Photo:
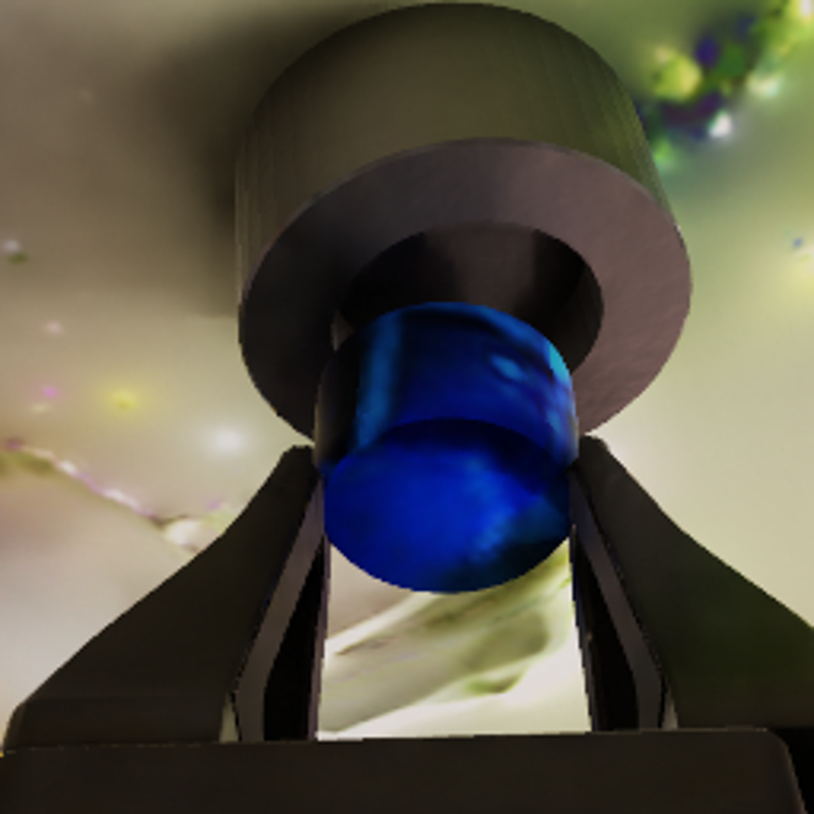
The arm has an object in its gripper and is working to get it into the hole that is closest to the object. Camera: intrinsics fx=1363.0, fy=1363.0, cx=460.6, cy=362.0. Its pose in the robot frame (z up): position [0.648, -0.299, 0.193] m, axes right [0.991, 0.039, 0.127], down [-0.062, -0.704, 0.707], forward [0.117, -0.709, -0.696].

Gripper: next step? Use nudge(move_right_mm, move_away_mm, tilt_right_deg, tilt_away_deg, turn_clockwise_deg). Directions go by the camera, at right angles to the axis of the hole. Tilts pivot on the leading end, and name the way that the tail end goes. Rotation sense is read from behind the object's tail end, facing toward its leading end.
nudge(5.2, -8.9, 5, 7, 0)

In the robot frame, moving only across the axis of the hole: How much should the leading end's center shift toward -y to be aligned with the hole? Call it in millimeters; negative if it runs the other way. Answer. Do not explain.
-9.6

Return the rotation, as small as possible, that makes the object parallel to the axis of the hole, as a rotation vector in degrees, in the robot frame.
[6, 6, 0]

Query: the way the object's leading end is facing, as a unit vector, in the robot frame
[0.11, -0.10, -0.99]

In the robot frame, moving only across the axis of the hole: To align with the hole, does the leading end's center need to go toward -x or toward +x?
+x
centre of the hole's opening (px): (468,327)
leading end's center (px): (445,403)
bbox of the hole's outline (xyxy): [332, 221, 602, 419]
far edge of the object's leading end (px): (461,493)
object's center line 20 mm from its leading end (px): (447,502)
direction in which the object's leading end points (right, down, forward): [-0.02, -0.64, 0.77]
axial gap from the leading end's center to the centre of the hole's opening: 5.7 mm
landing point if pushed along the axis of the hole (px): (441,376)
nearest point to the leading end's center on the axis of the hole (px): (474,355)
